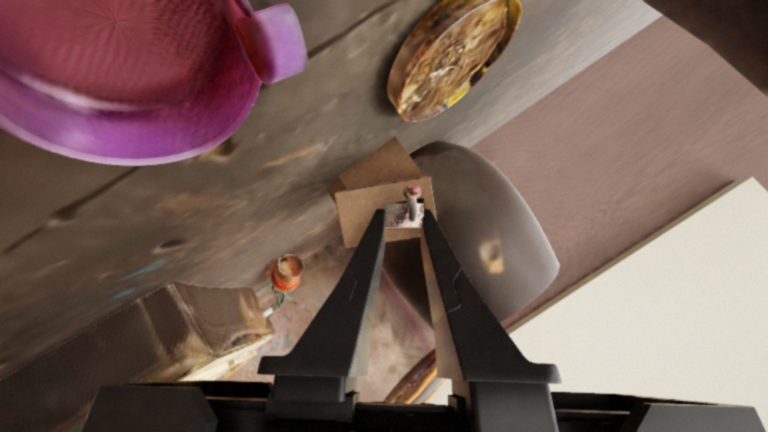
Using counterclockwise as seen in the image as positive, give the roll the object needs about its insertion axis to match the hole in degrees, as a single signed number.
9.9

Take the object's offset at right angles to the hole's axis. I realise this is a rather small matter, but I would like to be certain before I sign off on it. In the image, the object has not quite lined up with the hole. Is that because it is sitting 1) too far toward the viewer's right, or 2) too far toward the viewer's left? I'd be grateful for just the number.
2

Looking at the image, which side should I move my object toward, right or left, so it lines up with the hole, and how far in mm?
Right, 3 mm

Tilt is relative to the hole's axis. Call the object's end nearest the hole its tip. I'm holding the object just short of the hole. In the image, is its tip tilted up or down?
Down

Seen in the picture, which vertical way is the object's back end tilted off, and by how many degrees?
Up, 12.7°

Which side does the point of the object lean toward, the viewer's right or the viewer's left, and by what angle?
The viewer's left, 3.0°

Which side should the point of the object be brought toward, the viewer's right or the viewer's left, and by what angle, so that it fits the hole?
The viewer's right, 3.0°
